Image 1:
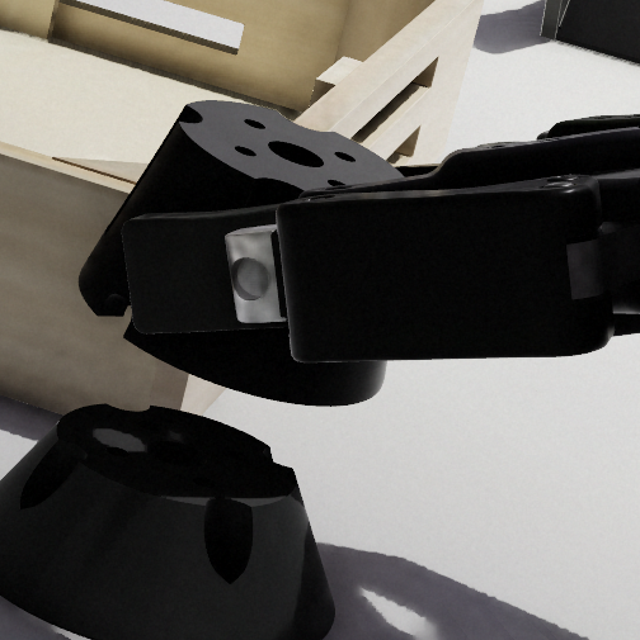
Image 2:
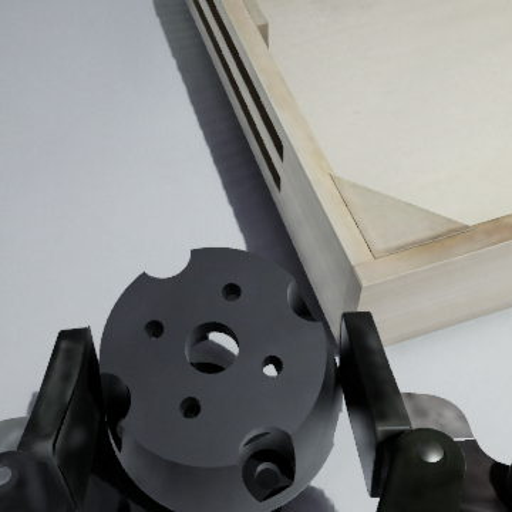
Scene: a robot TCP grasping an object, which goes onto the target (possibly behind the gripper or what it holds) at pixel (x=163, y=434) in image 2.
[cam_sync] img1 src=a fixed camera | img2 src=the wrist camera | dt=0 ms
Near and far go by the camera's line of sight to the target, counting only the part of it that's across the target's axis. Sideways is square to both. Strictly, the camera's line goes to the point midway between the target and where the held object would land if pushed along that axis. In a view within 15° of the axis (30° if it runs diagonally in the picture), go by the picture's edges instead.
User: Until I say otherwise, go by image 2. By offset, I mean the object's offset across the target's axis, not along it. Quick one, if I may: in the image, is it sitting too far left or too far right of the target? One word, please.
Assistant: right
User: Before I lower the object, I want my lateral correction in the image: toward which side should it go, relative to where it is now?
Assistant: The left.
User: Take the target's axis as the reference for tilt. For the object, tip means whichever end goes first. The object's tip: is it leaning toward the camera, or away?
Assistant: away
